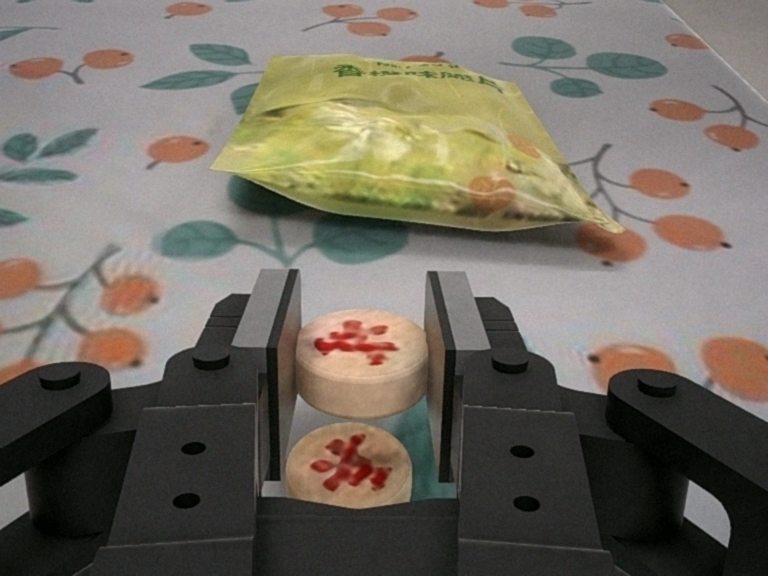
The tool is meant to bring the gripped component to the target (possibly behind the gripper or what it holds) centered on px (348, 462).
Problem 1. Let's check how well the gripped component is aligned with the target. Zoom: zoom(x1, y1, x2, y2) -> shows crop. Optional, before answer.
zoom(200, 300, 470, 570)
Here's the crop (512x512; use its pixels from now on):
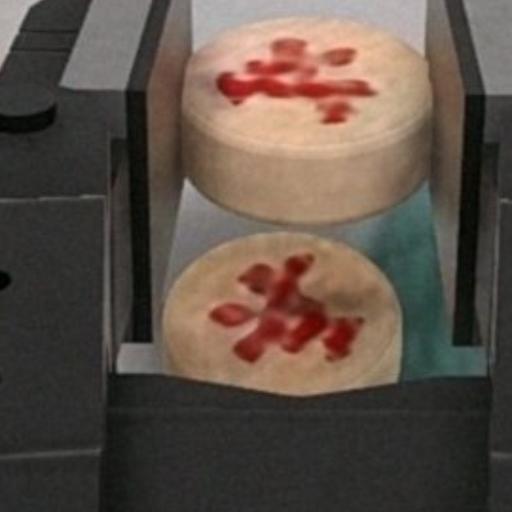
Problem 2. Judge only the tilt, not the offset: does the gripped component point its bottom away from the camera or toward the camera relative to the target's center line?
Toward
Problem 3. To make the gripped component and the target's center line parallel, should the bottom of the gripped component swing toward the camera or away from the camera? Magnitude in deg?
Away, 7.4°
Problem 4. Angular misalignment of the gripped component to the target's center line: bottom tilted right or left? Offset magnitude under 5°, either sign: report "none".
none
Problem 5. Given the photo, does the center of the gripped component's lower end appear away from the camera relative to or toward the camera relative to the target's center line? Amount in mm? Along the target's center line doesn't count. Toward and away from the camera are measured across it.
0 mm
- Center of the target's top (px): [282, 308]
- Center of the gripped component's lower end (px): [307, 159]
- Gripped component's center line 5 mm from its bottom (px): [307, 114]
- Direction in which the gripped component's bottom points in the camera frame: [-0.02, 0.89, 0.45]
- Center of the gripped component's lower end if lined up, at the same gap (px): [283, 159]
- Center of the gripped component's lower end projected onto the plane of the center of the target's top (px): [304, 308]
